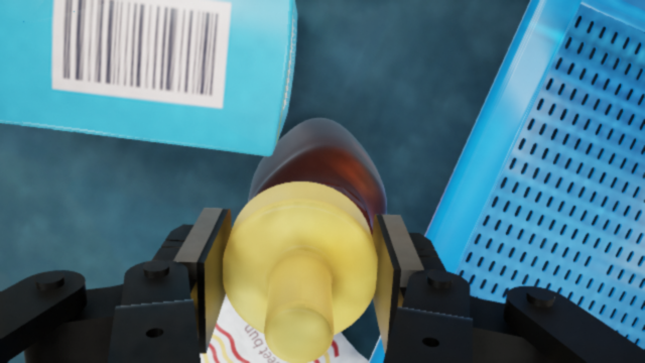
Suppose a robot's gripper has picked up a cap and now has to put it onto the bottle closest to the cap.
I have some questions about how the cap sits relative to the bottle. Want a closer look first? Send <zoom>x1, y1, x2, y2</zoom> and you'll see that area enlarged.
<zoom>140, 43, 460, 363</zoom>
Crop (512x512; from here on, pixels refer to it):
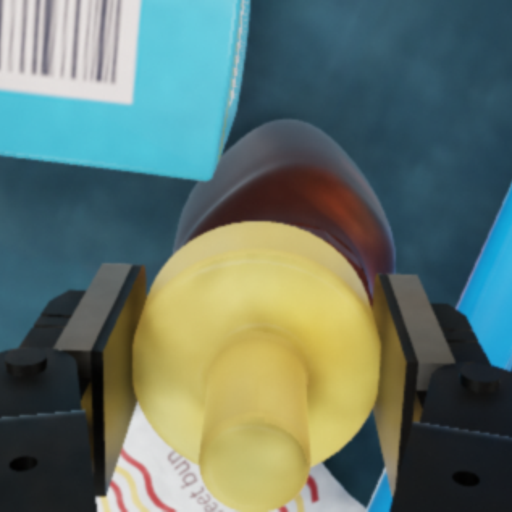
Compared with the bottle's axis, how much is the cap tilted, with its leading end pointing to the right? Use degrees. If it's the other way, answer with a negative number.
+1.2
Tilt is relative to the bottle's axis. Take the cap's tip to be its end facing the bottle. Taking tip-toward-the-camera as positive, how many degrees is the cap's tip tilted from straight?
5.9 degrees
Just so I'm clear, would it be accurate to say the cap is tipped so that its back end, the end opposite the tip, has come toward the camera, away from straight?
No
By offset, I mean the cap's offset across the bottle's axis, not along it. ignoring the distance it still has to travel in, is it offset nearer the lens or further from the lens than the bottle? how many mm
nearer the lens, 4.9 mm
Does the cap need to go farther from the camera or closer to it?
Farther from the camera, by 4.9 mm.
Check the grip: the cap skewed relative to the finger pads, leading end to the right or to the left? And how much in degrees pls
Left, 0.9 degrees
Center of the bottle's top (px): (290, 317)
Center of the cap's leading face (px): (258, 330)
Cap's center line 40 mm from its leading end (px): (255, 450)
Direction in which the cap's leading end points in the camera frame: [-0.03, -0.29, 0.96]
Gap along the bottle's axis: 21.8 mm
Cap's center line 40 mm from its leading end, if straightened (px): (259, 422)
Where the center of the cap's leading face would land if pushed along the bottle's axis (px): (257, 296)
